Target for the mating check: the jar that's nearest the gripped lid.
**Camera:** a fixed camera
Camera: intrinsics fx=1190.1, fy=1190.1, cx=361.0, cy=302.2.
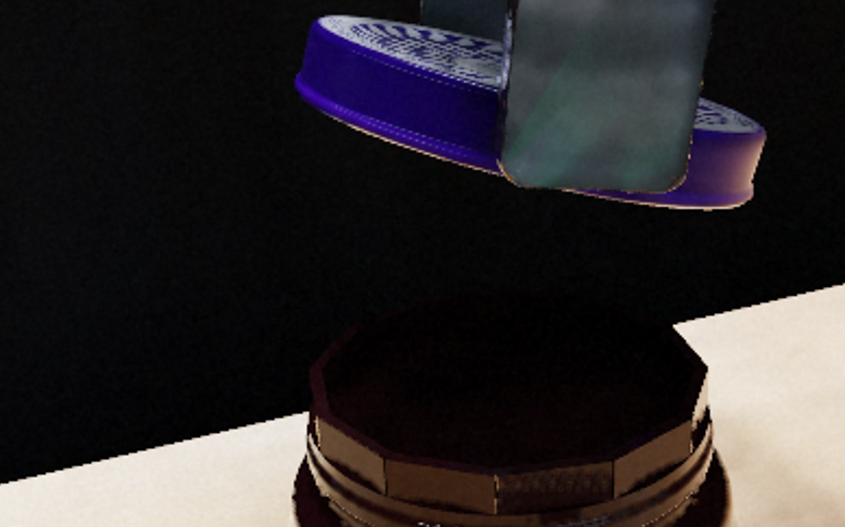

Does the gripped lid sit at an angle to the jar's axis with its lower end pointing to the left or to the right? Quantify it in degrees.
16° left

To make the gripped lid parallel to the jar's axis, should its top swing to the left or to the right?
Left

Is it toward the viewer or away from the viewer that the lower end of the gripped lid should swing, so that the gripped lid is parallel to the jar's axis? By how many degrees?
7° away

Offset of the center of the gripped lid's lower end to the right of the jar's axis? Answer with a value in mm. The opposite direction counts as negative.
3.3

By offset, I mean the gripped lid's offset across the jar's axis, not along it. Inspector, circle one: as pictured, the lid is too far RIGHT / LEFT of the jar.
Right

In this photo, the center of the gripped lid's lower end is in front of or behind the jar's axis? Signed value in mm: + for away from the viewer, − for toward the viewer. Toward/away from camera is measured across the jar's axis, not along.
6.5

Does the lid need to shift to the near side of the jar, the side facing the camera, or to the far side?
near
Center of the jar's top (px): [503, 368]
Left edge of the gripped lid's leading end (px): [296, 82]
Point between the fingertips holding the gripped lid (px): [515, 167]
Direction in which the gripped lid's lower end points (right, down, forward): [-0.21, 0.93, 0.31]
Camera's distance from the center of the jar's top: 18.0 cm
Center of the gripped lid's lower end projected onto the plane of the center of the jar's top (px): [524, 348]
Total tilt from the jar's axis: 18°
